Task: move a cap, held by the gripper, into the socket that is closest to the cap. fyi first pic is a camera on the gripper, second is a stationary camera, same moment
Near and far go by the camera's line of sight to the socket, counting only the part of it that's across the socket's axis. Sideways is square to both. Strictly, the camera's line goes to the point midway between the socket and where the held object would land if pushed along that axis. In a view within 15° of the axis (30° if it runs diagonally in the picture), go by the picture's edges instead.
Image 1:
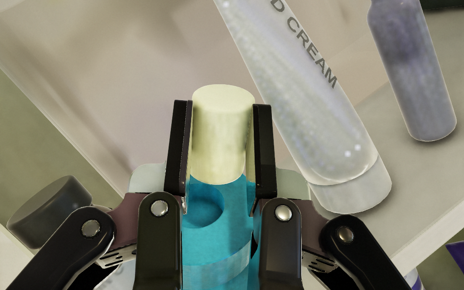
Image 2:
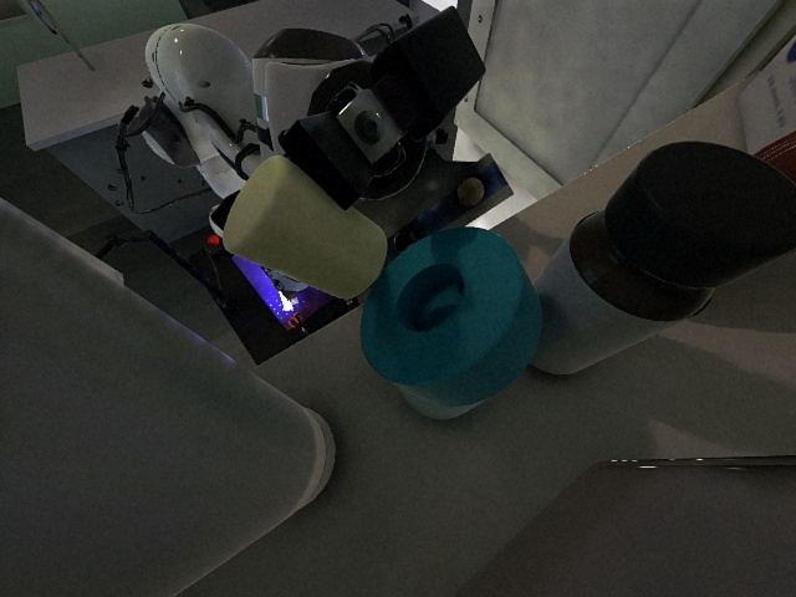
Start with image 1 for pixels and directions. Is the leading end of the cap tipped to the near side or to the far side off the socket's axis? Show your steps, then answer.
Leading end at (215, 168)
30 mm back along its center line: (221, 106)
If it were straight, that would be at (215, 114)
The difference has a component of 8.3 px to the far side
At about 1.56 px/mm, that's 8.3 / 1.56 = 5.3 mm
Its rear end leans asin(5.3 / 30) = 10° that way, so its leading end points to the near side
Answer: Near side
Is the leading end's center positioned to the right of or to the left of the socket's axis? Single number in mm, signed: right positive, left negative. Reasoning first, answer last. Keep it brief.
Leading end at (215, 168), socket at (196, 204)
Gap along the axis ≈ 26.8 mm
Pushed straight in, it lands at (215, 206)
Its miss has a component of 18.9 px right
Scale that way ≈ 2.04 px/mm
Offset = 18.9 / 2.04 = 9.3 mm
Answer: +9.3
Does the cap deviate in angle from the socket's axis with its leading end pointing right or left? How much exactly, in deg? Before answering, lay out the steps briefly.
Leading end at (215, 168)
30 mm back along its center line: (221, 106)
If it were straight, that would be at (215, 114)
The difference has a component of 6.1 px right
At about 2.57 px/mm, that's 6.1 / 2.57 = 2.4 mm
Its rear end leans asin(2.4 / 30) = 5° that way, so its leading end points left
Answer: 5° left
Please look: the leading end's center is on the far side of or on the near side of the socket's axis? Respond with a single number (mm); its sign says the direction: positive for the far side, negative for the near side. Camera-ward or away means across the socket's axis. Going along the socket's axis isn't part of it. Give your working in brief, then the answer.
Image 1: leading end at (215, 168), socket at (196, 204)
Image 2: leading end at (358, 262), socket at (428, 295)
Let g be the gap along the axis, d the offset away from image 1's camera, and s the offset to the right in image 1
s ≈ 9.3 mm
In image 1 it looks 15.1 mm out along the axis: 0.62 g + 0.79 d - 0.03 s = 15.1
In image 2 it looks 22.4 mm out along the axis: 0.72 g - 0.65 d + 0.23 s = 22.4
Solving: g = 26.8 mm, d = -1.5 mm
Answer: -1.5
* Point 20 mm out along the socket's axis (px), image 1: (195, 177)
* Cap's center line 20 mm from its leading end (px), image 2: (305, 229)
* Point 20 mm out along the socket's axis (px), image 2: (395, 262)
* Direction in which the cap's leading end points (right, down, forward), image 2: [0.60, 0.34, 0.72]
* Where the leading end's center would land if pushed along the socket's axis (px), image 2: (406, 305)
